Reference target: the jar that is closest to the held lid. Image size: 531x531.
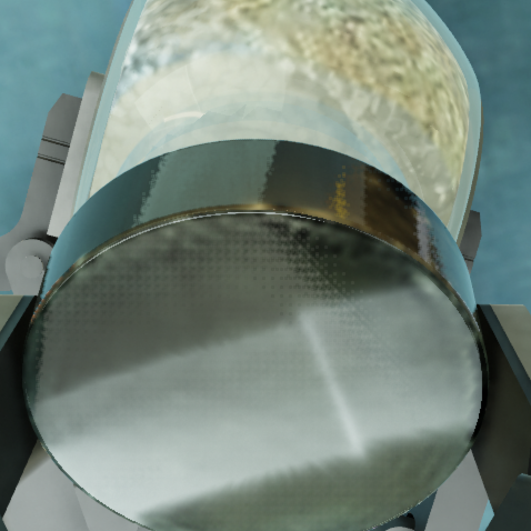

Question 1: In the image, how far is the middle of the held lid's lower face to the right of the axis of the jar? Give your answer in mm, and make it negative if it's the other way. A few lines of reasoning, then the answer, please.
Leading end at [256, 323], jar at [256, 284]
Gap along the axis ≈ 24.2 mm
Pushed straight on, it lands at [261, 255]
Its miss has a component of 3.0 px right
Scale that way ≈ 5.71 px/mm
Offset = 3.0 / 5.71 = 0.5 mm
So: 0.5
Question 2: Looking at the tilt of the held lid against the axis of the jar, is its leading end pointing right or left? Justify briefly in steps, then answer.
Leading end at [256, 323]
10 mm back along its center line: [254, 367]
If it were straight, that would be at [253, 357]
The difference has a component of 2.0 px right
At about 6.95 px/mm, that's 2.0 / 6.95 = 0.3 mm
Its tail end leans asin(0.3 / 10) = 2° that way, so its leading end points left
So: Left
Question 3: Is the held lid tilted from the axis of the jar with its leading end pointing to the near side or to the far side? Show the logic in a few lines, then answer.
Leading end at [256, 323]
10 mm back along its center line: [254, 367]
If it were straight, that would be at [253, 357]
The difference has a component of 11.1 px to the far side
At about 5.98 px/mm, that's 11.1 / 5.98 = 1.9 mm
Its tail end leans asin(1.9 / 10) = 11° that way, so its leading end points to the near side
So: Near side
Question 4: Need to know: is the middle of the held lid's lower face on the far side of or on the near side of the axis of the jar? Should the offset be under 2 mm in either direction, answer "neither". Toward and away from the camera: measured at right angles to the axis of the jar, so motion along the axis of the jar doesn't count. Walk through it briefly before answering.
Leading end at [256, 323], jar at [256, 284]
Gap along the axis ≈ 24.2 mm
Pushed straight on, it lands at [261, 255]
Its miss has a component of 29.0 px to the near side
Scale that way ≈ 5.13 px/mm
Offset = 29.0 / 5.13 = 5.7 mm
So: Near side
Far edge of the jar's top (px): [244, 427]
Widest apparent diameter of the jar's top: 343 px
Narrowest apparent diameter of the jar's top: 304 px
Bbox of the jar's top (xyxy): [87, 120, 429, 426]
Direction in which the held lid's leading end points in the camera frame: [0.03, -0.58, 0.81]
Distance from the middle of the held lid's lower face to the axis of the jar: 5.7 mm
